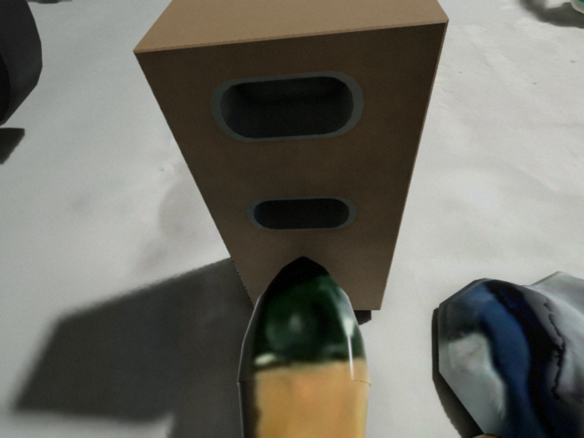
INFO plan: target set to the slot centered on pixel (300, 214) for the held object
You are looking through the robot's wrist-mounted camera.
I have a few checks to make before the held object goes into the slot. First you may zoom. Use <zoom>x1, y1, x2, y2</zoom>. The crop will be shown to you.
<zoom>120, 88, 470, 438</zoom>
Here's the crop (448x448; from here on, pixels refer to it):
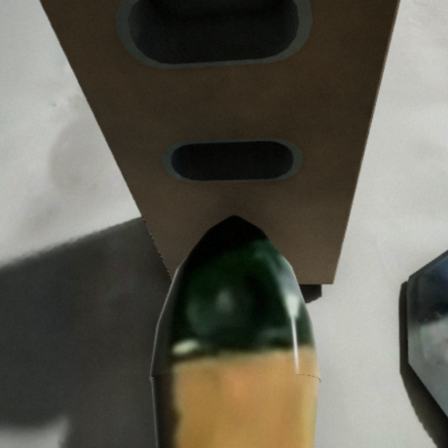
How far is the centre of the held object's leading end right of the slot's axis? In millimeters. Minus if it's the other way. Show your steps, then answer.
Leading end at x=234, y=219, slot at x=231, y=162
Gap along the axis ≈ 4.2 mm
Pushed straight in, it lands at x=234, y=206
Its miss has a component of 5.0 px right
Scale that way ≈ 3.72 px/mm
Offset = 5.0 / 3.72 = 1.3 mm
So: 1.3
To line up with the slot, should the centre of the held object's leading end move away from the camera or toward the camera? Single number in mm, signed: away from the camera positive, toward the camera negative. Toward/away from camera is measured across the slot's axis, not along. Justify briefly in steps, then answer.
Leading end at x=234, y=219, slot at x=231, y=162
Gap along the axis ≈ 4.2 mm
Pushed straight in, it lands at x=234, y=206
Its miss has a component of 44.2 px away from the camera
Scale that way ≈ 2.21 px/mm
Offset = 44.2 / 2.21 = 20.0 mm
So: -20.0
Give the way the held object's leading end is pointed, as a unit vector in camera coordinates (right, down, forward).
[0.02, -0.79, 0.62]
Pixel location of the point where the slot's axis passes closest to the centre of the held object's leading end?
x=230, y=175
